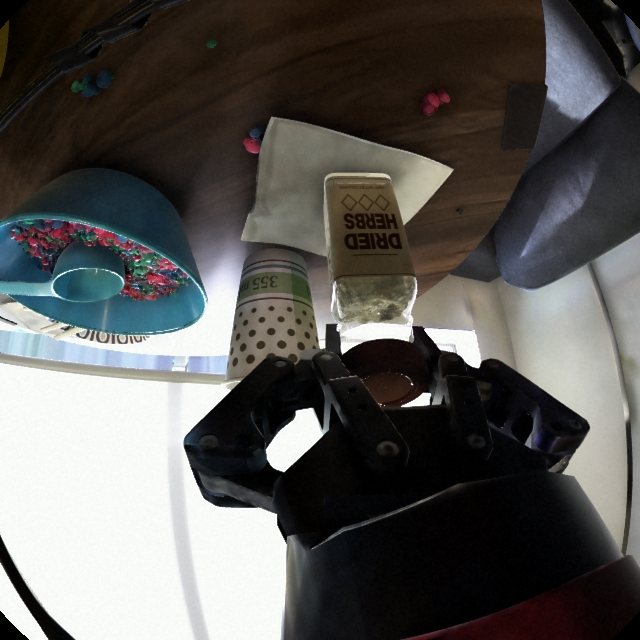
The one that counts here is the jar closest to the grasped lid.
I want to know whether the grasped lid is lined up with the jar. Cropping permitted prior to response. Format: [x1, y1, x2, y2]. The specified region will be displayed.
[310, 290, 450, 430]
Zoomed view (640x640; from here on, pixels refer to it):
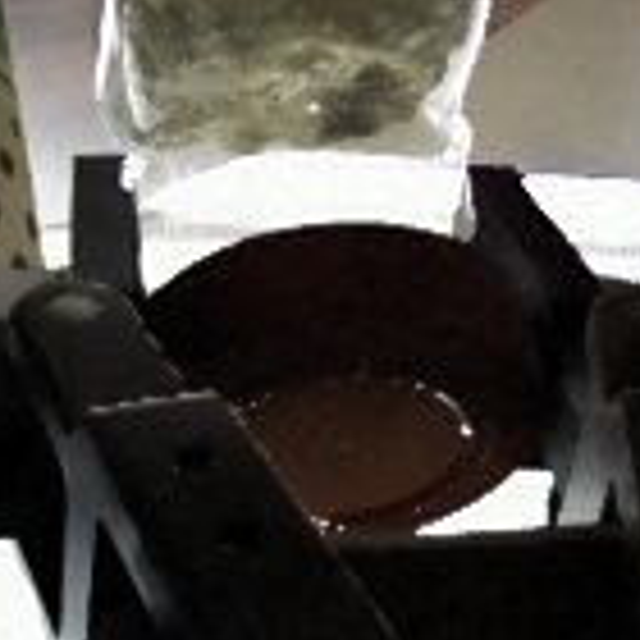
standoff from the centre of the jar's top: 12.0 mm

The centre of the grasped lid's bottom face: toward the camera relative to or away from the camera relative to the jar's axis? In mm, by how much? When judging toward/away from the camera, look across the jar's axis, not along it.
toward, 1.0 mm
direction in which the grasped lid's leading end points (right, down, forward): [0.03, -0.70, 0.71]
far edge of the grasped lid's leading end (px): (336, 461)

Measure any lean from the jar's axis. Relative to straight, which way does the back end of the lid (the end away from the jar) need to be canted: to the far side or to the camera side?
Far side

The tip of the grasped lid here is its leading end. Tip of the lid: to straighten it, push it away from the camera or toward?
Toward

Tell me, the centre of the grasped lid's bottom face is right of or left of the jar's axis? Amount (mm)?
right, 0.6 mm
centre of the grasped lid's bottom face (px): (325, 355)
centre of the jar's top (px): (308, 252)
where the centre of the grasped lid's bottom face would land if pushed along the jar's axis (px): (313, 249)

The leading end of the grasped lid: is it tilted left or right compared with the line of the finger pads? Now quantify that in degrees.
right, 0.8°
